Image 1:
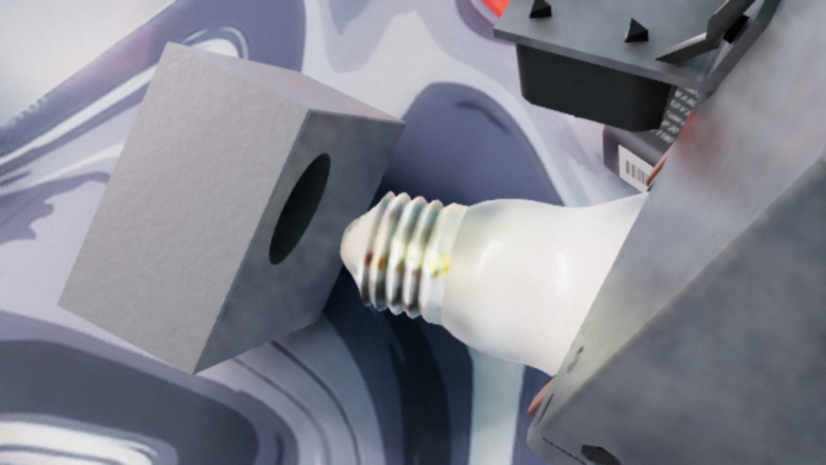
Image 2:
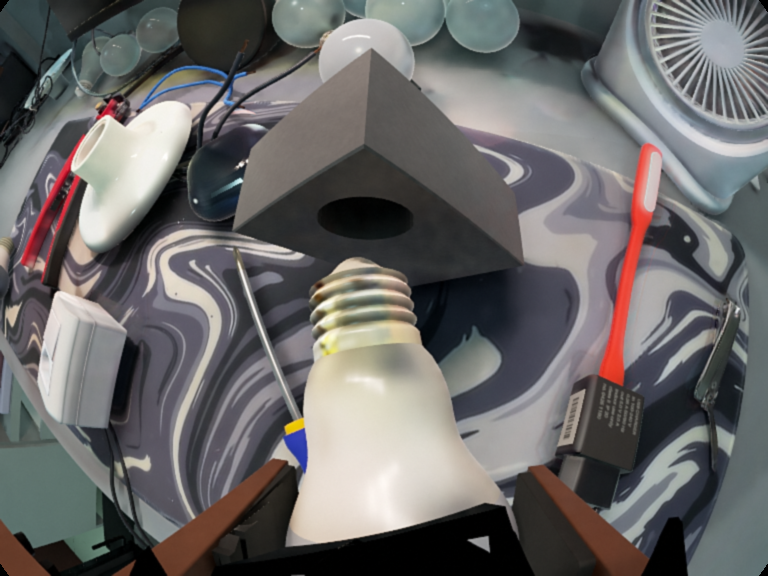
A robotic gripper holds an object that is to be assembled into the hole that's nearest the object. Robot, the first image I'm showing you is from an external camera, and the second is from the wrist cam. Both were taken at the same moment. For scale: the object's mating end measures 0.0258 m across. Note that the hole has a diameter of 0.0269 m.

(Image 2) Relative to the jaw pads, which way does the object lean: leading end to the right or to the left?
Left
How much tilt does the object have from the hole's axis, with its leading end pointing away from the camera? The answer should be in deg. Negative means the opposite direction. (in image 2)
9
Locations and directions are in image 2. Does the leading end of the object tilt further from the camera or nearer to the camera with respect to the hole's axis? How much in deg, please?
9° further
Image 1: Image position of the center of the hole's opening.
x=300, y=209
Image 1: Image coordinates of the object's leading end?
x=345, y=241
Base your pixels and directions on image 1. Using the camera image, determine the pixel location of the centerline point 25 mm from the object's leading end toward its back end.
x=457, y=266
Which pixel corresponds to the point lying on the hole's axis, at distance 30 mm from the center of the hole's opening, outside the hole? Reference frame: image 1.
x=422, y=269
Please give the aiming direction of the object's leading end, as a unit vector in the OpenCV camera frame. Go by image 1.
[-0.96, -0.21, 0.18]
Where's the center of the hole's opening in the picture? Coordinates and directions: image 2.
x=365, y=221
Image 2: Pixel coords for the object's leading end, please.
x=354, y=263
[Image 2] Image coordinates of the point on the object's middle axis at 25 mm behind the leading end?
x=368, y=357
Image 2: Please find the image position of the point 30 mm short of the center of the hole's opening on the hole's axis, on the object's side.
x=361, y=330
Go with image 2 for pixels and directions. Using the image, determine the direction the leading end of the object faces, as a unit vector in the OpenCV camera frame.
[-0.16, -0.91, 0.37]
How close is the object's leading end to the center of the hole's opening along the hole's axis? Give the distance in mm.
12.4 mm
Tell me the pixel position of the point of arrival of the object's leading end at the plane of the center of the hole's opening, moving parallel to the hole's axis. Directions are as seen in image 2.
x=357, y=220
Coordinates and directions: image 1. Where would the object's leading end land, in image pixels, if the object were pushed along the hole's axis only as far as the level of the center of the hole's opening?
x=295, y=216
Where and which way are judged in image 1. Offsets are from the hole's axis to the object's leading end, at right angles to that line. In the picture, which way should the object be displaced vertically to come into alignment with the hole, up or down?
Up
